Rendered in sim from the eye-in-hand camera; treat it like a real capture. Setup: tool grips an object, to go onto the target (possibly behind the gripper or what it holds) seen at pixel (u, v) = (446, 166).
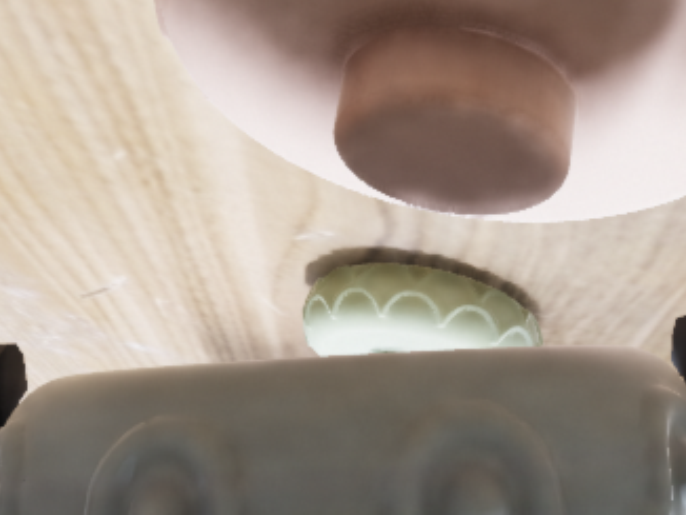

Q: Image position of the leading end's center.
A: (349, 362)
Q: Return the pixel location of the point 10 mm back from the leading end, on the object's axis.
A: (354, 485)
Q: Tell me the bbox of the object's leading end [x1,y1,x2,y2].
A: [27, 341, 661, 379]
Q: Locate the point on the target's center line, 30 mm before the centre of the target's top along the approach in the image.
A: (400, 465)
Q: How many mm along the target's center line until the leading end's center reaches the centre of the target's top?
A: 23 mm
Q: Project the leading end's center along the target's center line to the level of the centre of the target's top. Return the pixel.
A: (392, 143)
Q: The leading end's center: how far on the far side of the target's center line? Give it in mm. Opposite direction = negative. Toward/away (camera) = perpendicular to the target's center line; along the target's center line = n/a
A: -3
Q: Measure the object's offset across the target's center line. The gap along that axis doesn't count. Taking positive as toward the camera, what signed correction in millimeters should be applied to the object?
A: -3 mm
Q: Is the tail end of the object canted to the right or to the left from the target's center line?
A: right
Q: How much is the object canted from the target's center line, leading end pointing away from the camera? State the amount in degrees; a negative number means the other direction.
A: -15
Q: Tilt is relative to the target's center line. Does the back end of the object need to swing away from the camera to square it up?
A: No
